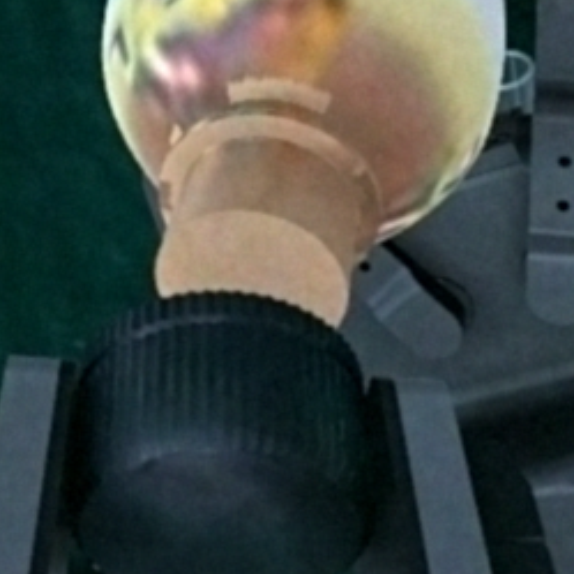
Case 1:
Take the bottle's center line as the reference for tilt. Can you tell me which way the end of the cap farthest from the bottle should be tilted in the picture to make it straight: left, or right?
Left
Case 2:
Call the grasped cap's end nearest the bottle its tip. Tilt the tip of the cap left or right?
Right
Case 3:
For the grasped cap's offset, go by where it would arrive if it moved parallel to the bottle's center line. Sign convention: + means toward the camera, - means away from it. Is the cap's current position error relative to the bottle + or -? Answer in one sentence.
The error is +.
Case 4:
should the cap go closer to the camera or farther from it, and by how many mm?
farther from the camera, 11.5 mm
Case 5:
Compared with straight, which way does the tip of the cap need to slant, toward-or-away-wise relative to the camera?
Away from the camera
